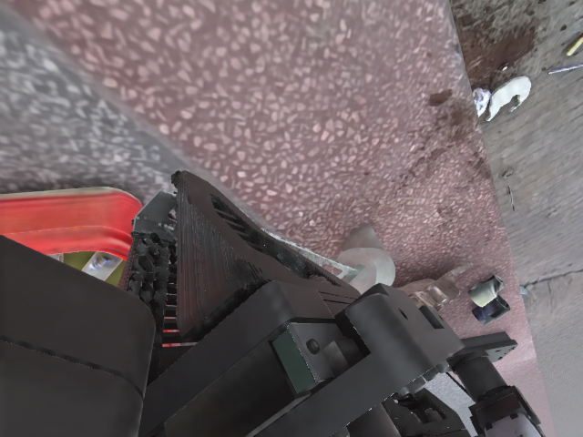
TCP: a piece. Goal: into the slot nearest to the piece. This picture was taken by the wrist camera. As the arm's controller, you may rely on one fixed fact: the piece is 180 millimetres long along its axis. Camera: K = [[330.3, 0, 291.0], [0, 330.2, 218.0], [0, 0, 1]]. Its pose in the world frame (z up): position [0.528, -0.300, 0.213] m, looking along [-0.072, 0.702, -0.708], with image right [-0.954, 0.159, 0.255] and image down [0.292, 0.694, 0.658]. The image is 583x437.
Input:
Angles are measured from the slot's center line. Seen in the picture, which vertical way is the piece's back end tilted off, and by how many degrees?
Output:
Up, 11°
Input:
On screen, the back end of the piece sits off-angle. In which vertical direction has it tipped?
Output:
Up
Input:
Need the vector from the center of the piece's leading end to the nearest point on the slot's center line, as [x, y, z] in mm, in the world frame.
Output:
[-3.2, -3.1, -0.1]
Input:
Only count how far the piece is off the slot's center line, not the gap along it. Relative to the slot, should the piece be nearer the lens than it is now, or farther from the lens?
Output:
Nearer
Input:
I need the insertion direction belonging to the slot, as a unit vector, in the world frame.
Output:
[-0.64, 0.69, -0.34]
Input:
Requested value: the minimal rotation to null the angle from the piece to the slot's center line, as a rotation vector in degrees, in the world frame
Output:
[-7, 0, 13]
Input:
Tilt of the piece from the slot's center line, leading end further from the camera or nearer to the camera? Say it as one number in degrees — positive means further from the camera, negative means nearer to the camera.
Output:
9
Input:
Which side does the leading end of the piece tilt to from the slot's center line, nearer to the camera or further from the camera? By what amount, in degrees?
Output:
further, 9°
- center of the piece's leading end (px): (346, 277)
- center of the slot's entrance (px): (354, 272)
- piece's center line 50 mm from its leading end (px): (317, 266)
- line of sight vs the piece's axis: 24°
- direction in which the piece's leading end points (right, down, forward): [0.52, 0.28, 0.81]
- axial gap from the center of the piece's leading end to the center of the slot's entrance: 7 mm
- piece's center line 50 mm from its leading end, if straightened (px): (308, 282)
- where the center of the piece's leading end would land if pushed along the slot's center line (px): (350, 276)
